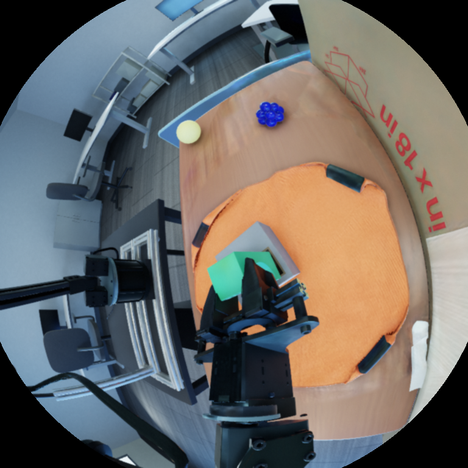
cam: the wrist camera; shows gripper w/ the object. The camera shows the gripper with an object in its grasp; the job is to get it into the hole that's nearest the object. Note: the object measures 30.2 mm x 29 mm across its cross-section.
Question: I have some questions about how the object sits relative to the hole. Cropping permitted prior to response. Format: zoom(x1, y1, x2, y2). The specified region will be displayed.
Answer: zoom(210, 210, 310, 310)
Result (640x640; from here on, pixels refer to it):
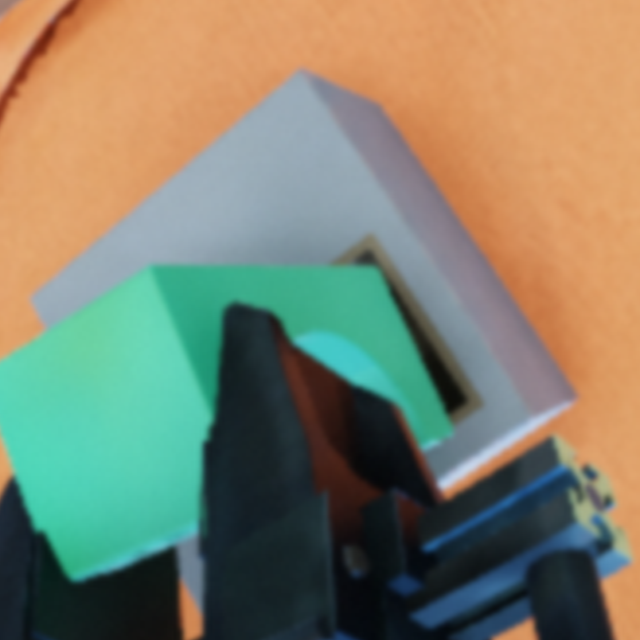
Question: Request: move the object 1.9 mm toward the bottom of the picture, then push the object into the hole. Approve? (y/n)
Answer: No. That move goes the wrong way. Swing the object's back end 5° to the near side, pivoting on its leading end. Turn it 8° counterclockwise, as seen from its back end. Shift the object 1.9 mm toward the top of the picture. Then guide it straight in.
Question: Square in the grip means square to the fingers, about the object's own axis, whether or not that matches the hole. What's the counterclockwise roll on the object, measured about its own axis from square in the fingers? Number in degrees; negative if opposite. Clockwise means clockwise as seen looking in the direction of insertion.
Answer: -6
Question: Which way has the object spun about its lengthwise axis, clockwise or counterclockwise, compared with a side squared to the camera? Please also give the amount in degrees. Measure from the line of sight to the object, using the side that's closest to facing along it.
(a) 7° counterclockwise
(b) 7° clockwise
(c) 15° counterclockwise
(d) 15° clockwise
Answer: c
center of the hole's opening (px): (343, 377)
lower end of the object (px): (339, 390)
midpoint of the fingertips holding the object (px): (195, 408)
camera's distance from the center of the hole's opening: 18.6 cm
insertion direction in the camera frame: [0.52, 0.12, 0.84]
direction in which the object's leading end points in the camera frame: [0.59, 0.09, 0.80]
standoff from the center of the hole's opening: 3.9 mm
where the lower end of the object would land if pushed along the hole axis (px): (348, 388)
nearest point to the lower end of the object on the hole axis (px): (334, 378)
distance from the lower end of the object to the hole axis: 2.0 mm
